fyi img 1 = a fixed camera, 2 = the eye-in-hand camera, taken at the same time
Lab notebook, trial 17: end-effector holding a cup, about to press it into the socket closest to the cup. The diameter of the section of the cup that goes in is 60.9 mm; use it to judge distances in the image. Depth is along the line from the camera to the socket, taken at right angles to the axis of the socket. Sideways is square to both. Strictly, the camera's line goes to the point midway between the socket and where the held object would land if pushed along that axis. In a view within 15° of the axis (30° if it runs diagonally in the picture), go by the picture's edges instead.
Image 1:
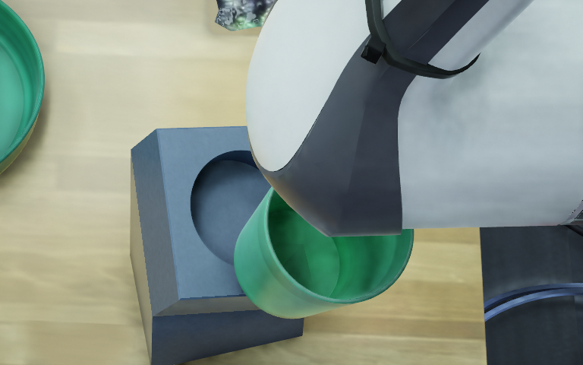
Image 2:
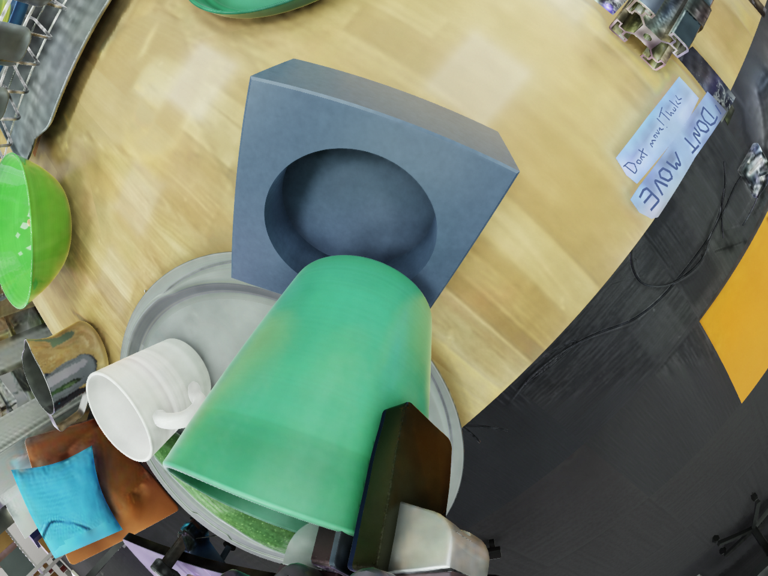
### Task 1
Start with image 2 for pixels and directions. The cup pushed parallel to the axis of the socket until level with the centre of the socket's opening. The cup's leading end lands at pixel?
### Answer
(363, 298)

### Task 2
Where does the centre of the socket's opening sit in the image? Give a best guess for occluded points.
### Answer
(347, 231)

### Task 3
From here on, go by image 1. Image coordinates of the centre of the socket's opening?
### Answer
(247, 209)

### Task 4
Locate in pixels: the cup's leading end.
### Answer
(287, 263)

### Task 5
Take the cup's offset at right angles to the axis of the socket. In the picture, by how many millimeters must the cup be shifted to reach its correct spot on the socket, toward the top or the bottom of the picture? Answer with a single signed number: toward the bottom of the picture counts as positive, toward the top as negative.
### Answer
-34 mm

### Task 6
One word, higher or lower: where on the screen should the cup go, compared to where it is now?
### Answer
higher

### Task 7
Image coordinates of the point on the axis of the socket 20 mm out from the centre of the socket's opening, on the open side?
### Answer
(262, 199)

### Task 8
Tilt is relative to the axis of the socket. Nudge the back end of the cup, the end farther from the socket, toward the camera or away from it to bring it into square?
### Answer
Away from it

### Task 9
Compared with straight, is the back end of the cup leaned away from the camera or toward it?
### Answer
Toward the camera

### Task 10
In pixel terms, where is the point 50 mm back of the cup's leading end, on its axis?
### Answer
(318, 241)

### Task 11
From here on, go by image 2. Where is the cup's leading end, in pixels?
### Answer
(360, 310)

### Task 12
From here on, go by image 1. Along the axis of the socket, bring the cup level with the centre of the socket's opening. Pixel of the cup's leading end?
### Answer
(282, 266)

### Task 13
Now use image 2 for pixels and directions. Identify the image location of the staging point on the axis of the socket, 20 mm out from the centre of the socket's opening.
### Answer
(335, 269)

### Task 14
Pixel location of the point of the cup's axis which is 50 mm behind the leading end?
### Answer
(320, 422)
